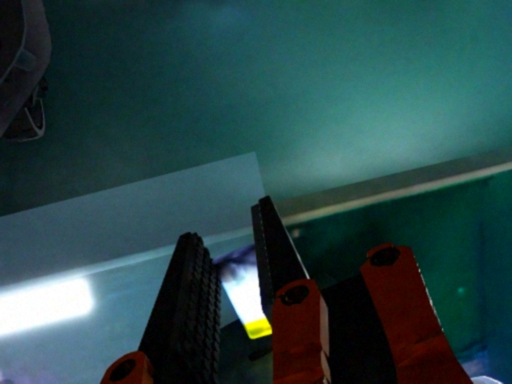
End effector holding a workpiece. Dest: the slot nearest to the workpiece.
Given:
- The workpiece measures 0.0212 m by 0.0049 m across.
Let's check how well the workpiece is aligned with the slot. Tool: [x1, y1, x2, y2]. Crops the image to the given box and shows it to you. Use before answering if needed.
[200, 224, 360, 384]
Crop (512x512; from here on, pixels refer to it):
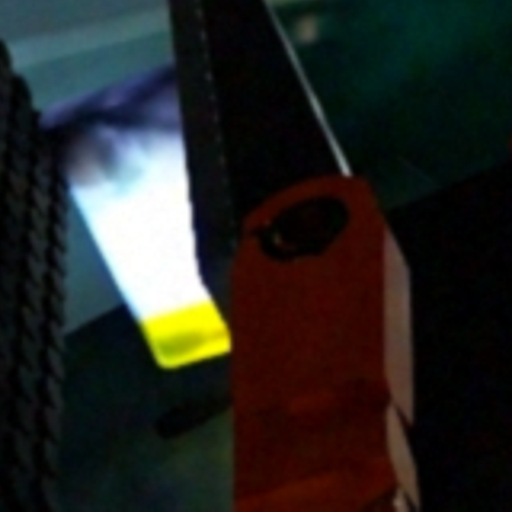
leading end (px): [247, 341]
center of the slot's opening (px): [242, 384]
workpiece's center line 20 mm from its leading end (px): [170, 188]
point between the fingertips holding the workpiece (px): [117, 64]
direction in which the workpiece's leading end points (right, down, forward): [0.43, 0.89, 0.18]
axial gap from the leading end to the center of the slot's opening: 5.8 mm
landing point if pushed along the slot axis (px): [266, 383]
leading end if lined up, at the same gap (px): [223, 343]
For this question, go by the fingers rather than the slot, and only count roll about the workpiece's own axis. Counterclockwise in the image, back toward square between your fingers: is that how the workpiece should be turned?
Yes
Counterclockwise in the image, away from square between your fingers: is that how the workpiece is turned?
No
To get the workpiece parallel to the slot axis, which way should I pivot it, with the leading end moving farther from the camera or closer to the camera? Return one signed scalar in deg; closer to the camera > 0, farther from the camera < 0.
-4
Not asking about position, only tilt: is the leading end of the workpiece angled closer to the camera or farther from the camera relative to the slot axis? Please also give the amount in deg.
4° closer
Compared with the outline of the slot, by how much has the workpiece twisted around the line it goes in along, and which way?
Clockwise, 30°.
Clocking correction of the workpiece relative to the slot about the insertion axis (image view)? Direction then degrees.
CCW 30 deg
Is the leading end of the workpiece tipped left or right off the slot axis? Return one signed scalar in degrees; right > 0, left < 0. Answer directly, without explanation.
1
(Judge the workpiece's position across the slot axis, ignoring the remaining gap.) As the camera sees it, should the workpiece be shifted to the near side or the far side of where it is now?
the far side
